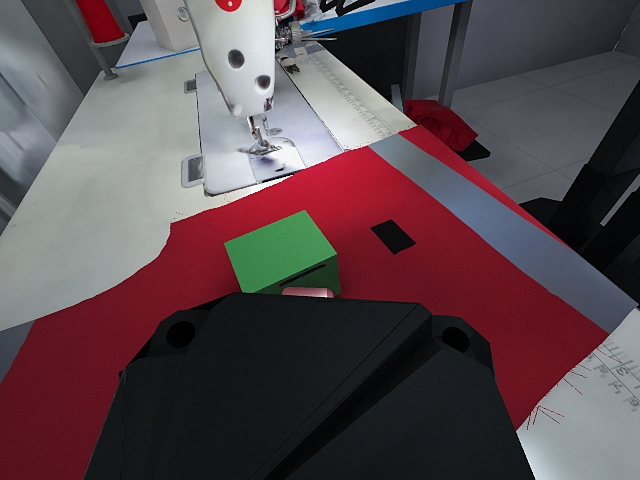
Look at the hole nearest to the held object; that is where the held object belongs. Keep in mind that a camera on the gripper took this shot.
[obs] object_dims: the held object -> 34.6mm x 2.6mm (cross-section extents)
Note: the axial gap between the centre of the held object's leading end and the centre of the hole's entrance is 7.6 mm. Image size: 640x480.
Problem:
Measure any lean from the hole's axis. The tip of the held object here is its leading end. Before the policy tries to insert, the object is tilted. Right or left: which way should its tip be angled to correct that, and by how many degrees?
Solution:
Left, 24 degrees
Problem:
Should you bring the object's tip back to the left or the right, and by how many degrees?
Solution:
The left, 24°
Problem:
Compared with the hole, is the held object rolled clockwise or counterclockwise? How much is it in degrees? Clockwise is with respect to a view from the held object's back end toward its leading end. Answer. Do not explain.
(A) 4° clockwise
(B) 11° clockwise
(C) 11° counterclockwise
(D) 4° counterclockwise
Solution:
B
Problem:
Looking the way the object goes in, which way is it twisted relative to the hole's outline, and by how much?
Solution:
Clockwise, 11°
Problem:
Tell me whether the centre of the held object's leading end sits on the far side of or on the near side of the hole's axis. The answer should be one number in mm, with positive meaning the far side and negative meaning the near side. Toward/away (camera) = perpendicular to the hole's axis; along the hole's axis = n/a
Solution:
6.7
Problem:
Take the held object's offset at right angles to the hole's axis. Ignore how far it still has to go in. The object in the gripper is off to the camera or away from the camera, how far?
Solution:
Away from the camera, 6.7 mm.
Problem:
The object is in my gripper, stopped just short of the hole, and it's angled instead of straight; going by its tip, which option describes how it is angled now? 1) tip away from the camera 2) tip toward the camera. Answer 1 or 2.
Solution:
1
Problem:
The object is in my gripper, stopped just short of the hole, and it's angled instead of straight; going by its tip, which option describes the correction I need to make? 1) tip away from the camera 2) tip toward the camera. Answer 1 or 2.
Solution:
2
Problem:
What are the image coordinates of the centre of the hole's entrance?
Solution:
[303, 274]
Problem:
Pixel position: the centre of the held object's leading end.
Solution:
[308, 288]
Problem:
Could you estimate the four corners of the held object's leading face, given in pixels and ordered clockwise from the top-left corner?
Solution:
[284, 286], [330, 288], [330, 290], [284, 289]
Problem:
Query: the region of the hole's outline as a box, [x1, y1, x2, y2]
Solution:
[279, 264, 325, 286]
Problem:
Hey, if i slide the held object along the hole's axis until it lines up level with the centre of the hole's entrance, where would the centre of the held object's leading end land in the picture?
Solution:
[303, 280]
